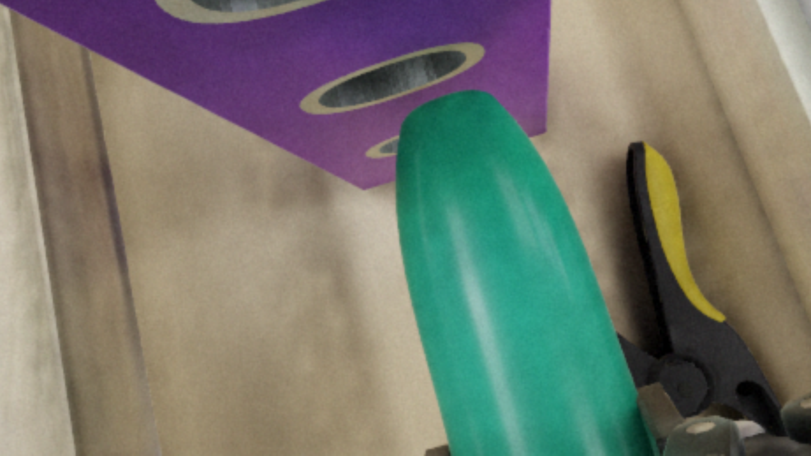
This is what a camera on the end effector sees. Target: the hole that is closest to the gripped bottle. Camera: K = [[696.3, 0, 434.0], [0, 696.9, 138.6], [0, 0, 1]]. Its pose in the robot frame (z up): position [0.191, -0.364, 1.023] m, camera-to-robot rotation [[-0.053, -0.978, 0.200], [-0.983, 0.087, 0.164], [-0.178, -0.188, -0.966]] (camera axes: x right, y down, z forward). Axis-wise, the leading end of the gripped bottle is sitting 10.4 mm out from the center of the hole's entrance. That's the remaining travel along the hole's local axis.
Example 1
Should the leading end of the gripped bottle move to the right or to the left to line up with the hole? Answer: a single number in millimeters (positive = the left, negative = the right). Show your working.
Leading end at (444, 103), hole at (392, 80)
Gap along the axis ≈ 10.4 mm
Pushed straight in, it lands at (434, 69)
Its miss has a component of 43.1 px to the right
Scale that way ≈ 3.51 px/mm
Offset = 43.1 / 3.51 = 12.3 mm
Final answer: 12.3
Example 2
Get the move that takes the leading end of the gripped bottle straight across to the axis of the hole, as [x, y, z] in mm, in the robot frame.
[-2.8, 11.7, 2.9]
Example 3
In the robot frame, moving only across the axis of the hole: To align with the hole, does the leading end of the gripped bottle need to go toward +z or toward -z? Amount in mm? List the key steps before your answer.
Move to the right ≈ -12.3 mm, along [0.23, -0.97, -0.12]
Move further from the camera ≈ -1.5 mm, along [-0.03, 0.12, -0.99]
z: -12.3 × -0.12 + -1.5 × -0.99 = 3.0 mm
Final answer: 3.0 mm +z
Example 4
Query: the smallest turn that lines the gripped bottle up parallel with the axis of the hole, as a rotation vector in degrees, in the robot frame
[3, -11, -1]
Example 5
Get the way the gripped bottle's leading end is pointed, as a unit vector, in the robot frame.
[0.95, 0.24, -0.20]
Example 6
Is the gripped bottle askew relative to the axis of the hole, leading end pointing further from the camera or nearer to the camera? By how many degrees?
11° further
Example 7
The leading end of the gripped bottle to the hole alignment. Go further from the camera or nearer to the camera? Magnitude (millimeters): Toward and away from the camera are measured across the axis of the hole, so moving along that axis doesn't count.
1.5 mm nearer
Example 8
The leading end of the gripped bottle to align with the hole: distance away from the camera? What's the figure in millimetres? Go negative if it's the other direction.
-1.5
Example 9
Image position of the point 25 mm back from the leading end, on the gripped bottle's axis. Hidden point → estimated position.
(468, 182)
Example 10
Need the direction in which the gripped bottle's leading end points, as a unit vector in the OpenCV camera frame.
[-0.25, -0.87, 0.42]
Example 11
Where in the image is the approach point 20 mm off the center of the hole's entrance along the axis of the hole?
(411, 146)
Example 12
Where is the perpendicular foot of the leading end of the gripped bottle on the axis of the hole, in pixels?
(402, 114)
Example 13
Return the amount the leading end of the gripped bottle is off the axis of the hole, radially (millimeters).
12.4
